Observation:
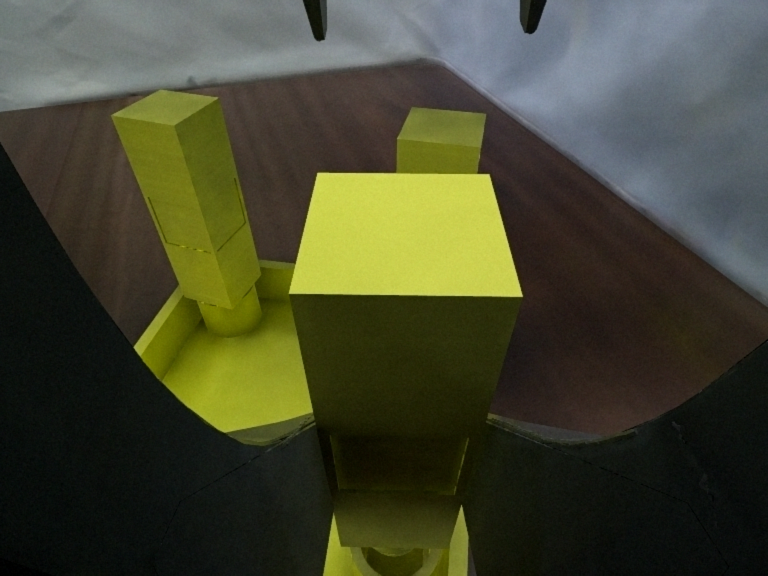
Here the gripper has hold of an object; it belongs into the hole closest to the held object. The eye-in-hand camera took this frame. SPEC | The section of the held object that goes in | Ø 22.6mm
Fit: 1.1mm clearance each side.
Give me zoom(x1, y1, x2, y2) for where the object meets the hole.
zoom(290, 296, 570, 576)
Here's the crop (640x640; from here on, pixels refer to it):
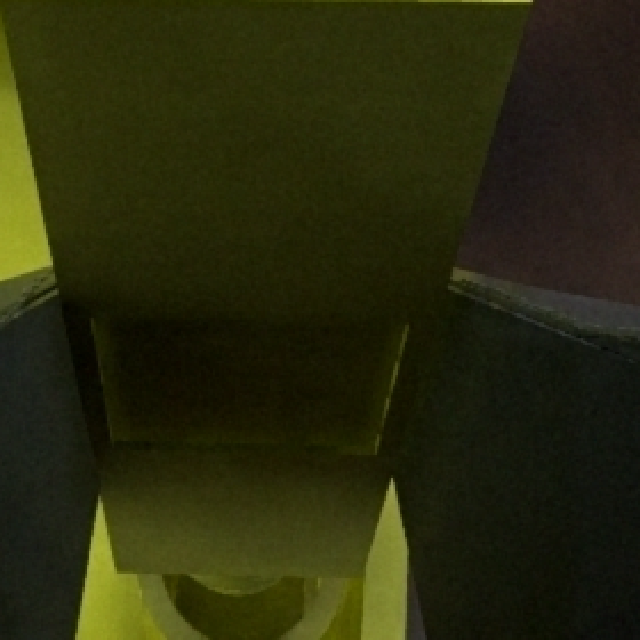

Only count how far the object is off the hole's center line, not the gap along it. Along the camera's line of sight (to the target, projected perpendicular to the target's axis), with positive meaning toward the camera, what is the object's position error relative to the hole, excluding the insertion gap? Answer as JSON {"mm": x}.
{"mm": -1.6}

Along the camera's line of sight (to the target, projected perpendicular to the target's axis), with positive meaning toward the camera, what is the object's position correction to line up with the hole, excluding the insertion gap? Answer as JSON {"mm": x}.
{"mm": 1.6}

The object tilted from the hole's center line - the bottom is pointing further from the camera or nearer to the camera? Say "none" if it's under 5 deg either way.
none

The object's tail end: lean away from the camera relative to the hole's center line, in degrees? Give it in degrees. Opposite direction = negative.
-1.3

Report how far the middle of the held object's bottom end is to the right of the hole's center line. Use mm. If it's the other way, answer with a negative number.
-0.8

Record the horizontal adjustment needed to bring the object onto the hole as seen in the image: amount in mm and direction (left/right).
0.8 mm right

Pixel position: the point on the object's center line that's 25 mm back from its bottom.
(240, 451)

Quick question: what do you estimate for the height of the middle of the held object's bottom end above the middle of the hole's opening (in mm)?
8.6 mm

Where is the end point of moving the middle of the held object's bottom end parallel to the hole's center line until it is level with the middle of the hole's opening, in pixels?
(236, 541)

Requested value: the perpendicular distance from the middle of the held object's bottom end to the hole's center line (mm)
1.8 mm
